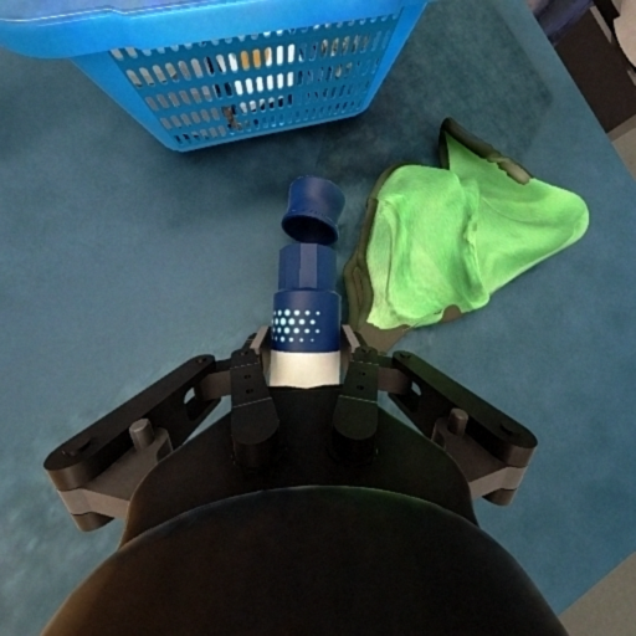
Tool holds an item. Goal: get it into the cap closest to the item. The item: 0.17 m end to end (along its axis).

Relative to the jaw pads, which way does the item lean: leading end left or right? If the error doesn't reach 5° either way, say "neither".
neither
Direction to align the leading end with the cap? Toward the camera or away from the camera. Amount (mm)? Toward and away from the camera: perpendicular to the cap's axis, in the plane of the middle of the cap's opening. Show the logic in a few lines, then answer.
Leading end at (307, 253), cap at (309, 232)
Gap along the axis ≈ 24.8 mm
Pushed straight in, it lands at (315, 222)
Its miss has a component of 11.4 px toward the camera
Scale that way ≈ 0.64 px/mm
Offset = 11.4 / 0.64 = 17.8 mm
Answer: away, 17.8 mm
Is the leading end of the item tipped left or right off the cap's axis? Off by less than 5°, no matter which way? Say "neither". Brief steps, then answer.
Leading end at (307, 253)
50 mm back along its center line: (306, 322)
If it were straight, that would be at (292, 320)
The difference has a component of 13.7 px right
At about 1.4 px/mm, that's 13.7 / 1.4 = 9.8 mm
Its tail end leans asin(9.8 / 50) = 11° that way, so its leading end points left
Answer: left
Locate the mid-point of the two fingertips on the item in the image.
(305, 340)
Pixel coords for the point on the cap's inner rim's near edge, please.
(312, 218)
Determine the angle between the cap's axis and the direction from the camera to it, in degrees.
63°
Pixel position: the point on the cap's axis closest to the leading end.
(303, 261)
